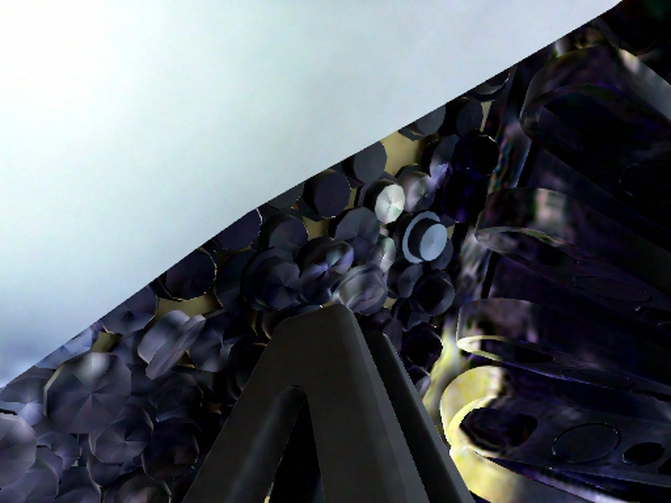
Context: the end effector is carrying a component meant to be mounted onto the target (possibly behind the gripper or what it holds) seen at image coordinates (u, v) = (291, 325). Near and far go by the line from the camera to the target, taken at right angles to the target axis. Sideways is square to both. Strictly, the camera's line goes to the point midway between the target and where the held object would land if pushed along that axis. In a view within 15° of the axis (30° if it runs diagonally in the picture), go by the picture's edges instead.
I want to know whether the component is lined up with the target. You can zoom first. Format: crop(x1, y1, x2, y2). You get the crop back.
crop(220, 250, 370, 400)
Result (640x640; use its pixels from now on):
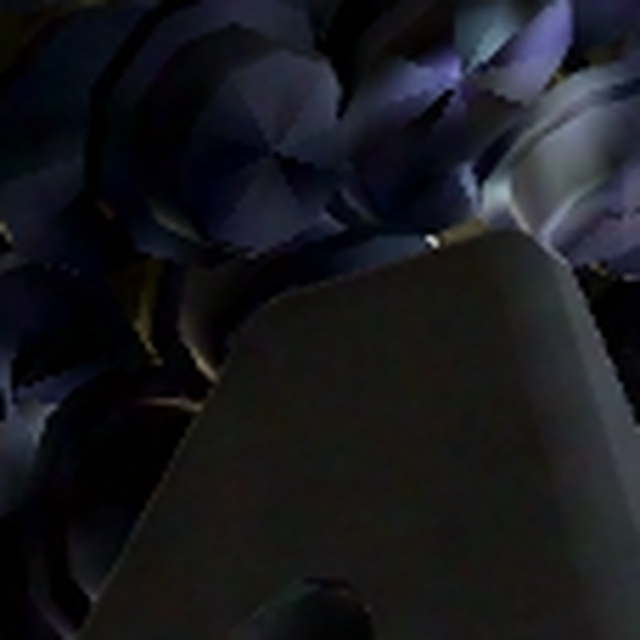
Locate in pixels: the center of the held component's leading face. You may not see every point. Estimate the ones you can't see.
[344, 351]
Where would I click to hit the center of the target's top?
[304, 324]
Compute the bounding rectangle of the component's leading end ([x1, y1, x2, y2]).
[219, 223, 461, 476]
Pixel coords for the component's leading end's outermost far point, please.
[418, 413]
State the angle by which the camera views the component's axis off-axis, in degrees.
46
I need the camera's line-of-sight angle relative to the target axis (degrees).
43
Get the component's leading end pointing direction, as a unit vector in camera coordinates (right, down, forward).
[-0.58, -0.37, 0.73]
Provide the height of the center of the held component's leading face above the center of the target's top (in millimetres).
7
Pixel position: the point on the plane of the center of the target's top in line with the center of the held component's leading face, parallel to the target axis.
[266, 286]
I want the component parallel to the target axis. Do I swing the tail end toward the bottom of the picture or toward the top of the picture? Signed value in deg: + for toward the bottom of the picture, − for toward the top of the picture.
-2
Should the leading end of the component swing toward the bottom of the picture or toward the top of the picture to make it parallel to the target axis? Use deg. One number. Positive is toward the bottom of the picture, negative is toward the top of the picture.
2
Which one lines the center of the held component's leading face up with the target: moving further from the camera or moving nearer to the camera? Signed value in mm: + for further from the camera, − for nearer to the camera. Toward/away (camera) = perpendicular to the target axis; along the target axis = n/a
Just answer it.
4
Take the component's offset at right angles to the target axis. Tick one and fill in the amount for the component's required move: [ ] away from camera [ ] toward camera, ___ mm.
Away from camera, 4 mm
